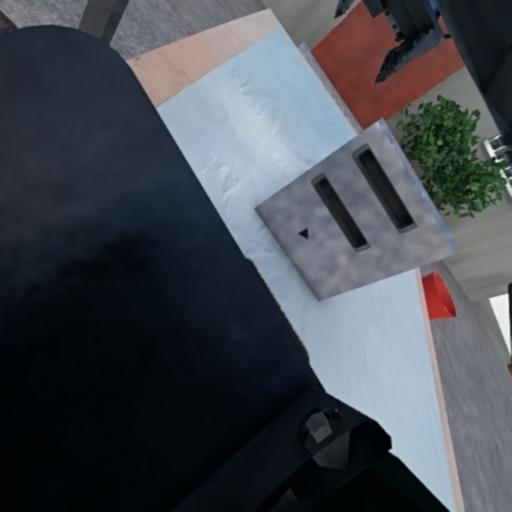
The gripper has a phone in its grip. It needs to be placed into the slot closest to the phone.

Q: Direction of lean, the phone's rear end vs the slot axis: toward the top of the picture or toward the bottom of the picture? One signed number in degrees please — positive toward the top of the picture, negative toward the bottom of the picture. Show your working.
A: Leading end at [275, 308]
10 mm back along its center line: [269, 315]
If it were straight, that would be at [268, 318]
The difference has a component of 2.4 px toward the top of the picture
At about 1.28 px/mm, that's 2.4 / 1.28 = 1.9 mm
Its rear end leans asin(1.9 / 10) = 11° that way, so its leading end points toward the bottom of the picture
So: 11
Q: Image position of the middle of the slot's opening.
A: [340, 214]
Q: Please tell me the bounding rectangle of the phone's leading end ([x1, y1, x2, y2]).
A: [240, 256, 311, 357]
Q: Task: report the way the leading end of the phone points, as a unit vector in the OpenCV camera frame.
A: [0.40, -0.30, 0.87]
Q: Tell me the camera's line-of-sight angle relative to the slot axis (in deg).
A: 23
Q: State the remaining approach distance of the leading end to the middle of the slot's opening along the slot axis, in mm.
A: Hard to tell at this size: roughly 143 to 176 mm. A closer look would help.
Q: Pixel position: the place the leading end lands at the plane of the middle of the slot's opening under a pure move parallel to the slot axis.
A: [338, 213]
